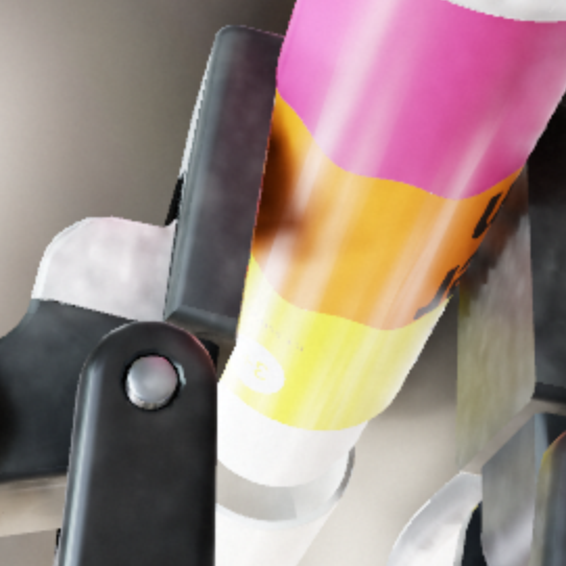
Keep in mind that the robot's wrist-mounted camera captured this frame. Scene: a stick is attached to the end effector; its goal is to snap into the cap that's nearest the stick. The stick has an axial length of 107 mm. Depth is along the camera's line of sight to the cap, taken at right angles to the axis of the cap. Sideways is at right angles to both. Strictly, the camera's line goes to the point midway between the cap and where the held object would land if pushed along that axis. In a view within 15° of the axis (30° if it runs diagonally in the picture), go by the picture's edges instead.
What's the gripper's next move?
It's lined up and straight, so slide it straight in.
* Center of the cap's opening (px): (261,430)
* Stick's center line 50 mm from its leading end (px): (364,190)
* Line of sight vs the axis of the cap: 33 deg
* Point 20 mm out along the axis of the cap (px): (296,359)
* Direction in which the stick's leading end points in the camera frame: [-0.20, 0.76, 0.62]
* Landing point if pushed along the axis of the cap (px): (261,430)
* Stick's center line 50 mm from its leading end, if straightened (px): (375,196)
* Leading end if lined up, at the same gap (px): (270,411)
